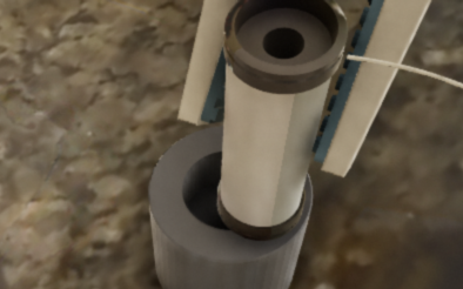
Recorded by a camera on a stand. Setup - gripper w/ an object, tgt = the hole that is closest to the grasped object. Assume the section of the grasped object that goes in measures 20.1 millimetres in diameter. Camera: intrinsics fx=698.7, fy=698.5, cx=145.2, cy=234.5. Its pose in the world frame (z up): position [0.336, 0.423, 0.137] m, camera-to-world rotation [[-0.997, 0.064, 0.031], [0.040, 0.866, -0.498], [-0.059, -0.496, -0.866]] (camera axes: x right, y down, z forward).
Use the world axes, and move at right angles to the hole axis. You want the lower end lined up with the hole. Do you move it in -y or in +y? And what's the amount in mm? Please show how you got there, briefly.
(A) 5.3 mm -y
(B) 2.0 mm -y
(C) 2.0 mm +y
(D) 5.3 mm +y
Move right ≈ -7.5 mm, along [-0.98, 0.21, 0.00]
Move away from the camera ≈ 3.8 mm, along [-0.21, -0.98, 0.00]
y: -7.5 × 0.21 + 3.8 × -0.98 = -5.3 mm
So: A
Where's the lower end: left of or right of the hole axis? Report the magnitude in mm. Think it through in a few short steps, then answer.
Lower end at (259, 205), hole at (229, 189)
Gap along the axis ≈ 0.3 mm
Pushed straight in, it lands at (259, 205)
Its miss has a component of 31.2 px right
Scale that way ≈ 4.19 px/mm
Offset = 31.2 / 4.19 = 7.4 mm
So: right, 7.4 mm
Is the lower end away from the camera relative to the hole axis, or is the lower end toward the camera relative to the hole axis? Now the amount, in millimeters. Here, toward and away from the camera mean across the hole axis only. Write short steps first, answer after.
Lower end at (259, 205), hole at (229, 189)
Gap along the axis ≈ 0.3 mm
Pushed straight in, it lands at (259, 205)
Its miss has a component of 13.1 px toward the camera
Scale that way ≈ 3.49 px/mm
Offset = 13.1 / 3.49 = 3.8 mm
So: toward, 3.8 mm
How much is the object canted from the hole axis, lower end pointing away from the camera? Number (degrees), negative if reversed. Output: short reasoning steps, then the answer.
If it were straight, the object would be seen about 33° from end-on
It's seen about 30° from end-on
Its tail end leans 33 - 30 = 3° toward the camera, so its lower end points away from the camera
So: 3
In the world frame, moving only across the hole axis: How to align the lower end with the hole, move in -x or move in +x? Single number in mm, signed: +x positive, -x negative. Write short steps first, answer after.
Move right ≈ -7.5 mm, along [-0.98, 0.21, 0.00]
Move away from the camera ≈ 3.8 mm, along [-0.21, -0.98, 0.00]
x: -7.5 × -0.98 + 3.8 × -0.21 = 6.6 mm
So: 6.6
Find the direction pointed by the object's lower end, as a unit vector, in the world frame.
[-0.01, -0.03, -1.00]
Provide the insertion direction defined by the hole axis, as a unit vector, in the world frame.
[0.00, 0.00, -1.00]
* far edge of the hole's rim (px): (234, 150)
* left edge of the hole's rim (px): (182, 184)
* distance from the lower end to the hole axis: 8.3 mm
